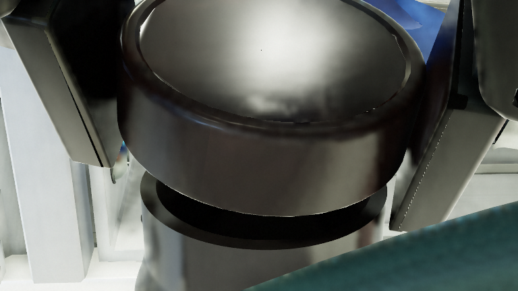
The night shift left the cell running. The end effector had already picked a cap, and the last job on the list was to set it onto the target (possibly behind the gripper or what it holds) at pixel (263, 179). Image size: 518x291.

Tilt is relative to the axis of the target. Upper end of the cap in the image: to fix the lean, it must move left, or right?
left
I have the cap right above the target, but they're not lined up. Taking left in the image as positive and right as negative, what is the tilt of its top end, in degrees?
-6.3°
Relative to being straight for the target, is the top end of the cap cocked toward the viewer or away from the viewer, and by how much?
Toward the viewer, 13.0°
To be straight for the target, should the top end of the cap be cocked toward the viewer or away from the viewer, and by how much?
Away from the viewer, 13.0°
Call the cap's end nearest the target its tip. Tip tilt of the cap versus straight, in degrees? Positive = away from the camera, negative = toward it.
+13.0°
